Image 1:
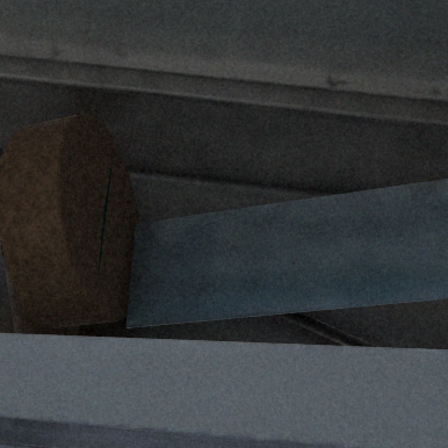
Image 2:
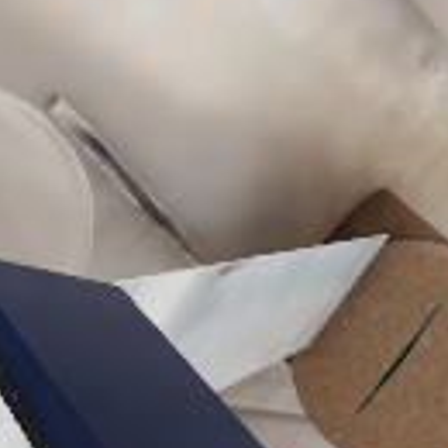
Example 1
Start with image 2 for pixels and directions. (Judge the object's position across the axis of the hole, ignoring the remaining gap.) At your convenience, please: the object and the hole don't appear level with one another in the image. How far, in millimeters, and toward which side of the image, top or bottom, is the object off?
Toward the top, 23.9 mm
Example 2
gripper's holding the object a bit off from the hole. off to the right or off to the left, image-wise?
to the left
